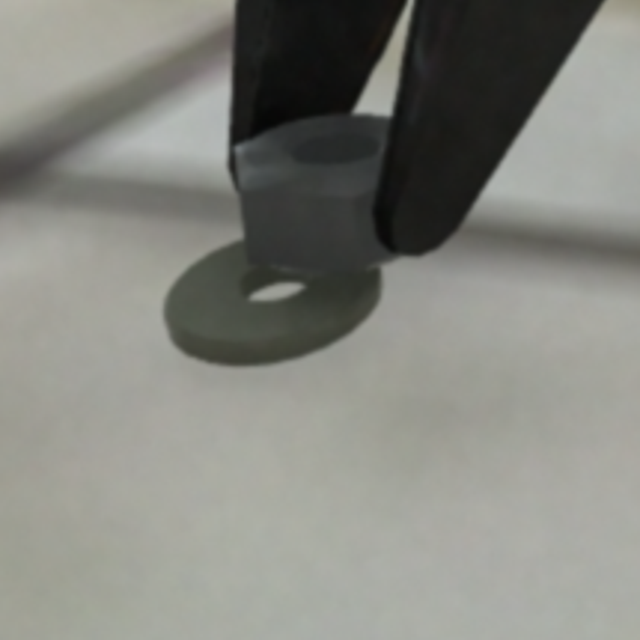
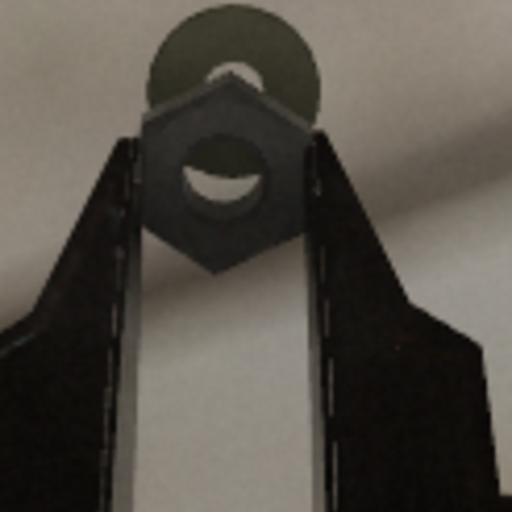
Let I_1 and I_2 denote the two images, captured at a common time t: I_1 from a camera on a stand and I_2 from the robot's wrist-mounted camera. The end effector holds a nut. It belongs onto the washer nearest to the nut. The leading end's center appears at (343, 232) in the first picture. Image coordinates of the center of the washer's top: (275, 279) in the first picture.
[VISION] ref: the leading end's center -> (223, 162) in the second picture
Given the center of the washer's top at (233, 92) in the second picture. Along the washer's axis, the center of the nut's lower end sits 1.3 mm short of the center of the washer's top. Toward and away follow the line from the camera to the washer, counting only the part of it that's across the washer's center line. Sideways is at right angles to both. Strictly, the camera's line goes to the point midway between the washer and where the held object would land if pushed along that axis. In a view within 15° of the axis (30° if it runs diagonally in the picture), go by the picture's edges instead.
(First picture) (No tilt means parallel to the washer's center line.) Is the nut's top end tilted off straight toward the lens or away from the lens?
Away from the lens, 4 degrees.
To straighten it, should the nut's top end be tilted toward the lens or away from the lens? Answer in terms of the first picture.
Toward the lens, 4 degrees.
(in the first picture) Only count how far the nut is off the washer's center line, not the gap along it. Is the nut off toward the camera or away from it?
away
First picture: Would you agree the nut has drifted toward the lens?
No
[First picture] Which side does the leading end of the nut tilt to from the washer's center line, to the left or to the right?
left
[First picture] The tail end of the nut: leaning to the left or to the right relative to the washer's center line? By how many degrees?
right, 2°
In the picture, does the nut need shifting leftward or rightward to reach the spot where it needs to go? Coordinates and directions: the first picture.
It needs shifting leftward.
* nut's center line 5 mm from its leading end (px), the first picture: (339, 177)
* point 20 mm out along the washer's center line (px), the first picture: (238, 42)
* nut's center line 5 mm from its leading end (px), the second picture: (222, 174)
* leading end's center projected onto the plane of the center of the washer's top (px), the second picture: (223, 161)
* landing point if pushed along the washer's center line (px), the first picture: (345, 246)
